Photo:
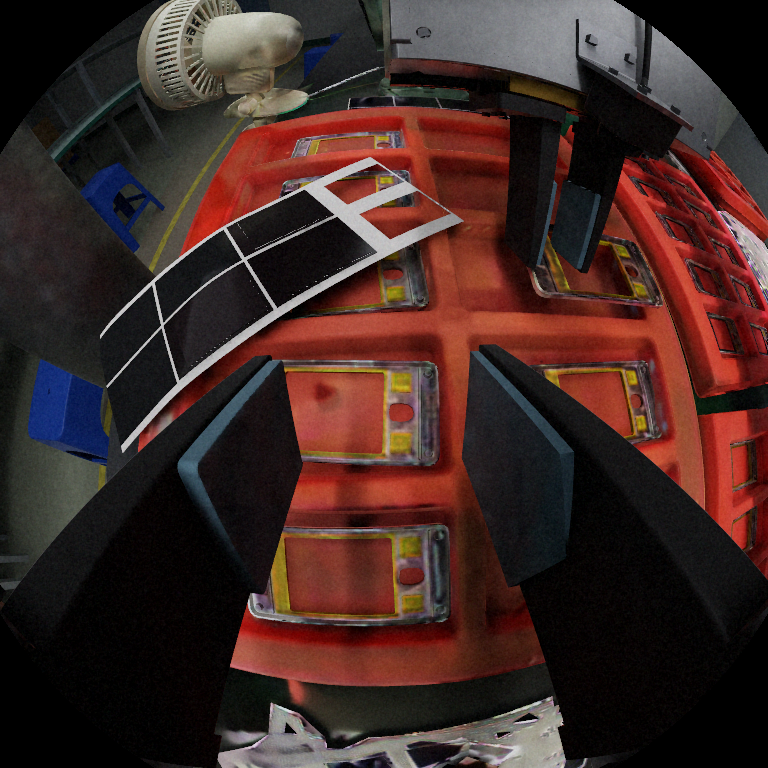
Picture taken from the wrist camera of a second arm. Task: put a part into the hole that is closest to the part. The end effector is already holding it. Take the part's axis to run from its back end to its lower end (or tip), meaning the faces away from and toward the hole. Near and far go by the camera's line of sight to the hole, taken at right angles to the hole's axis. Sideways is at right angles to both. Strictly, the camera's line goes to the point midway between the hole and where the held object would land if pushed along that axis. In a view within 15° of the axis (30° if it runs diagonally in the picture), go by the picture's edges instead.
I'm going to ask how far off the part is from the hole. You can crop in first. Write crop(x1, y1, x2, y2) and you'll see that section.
crop(340, 130, 710, 500)
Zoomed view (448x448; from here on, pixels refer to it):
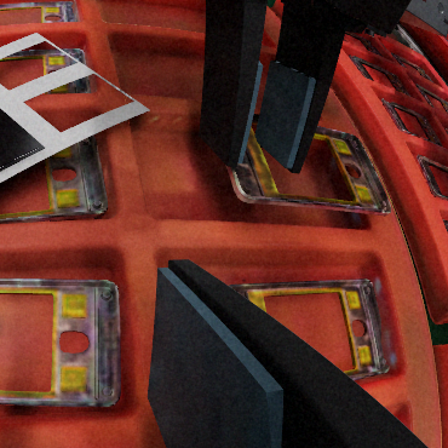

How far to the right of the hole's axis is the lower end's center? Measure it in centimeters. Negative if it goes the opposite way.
1.7

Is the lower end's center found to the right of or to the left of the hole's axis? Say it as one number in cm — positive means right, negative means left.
1.7

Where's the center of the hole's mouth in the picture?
(262, 165)

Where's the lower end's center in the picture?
(307, 165)

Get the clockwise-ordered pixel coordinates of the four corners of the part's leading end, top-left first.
(205, 114), (353, 140), (388, 218), (236, 204)

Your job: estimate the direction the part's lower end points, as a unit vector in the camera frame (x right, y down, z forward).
[0.01, 0.29, 0.96]

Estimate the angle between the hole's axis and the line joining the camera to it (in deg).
49 degrees

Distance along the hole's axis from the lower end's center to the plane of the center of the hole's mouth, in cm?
1.5 cm

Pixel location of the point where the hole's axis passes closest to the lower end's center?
(275, 146)

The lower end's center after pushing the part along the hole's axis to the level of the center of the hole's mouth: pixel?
(293, 183)
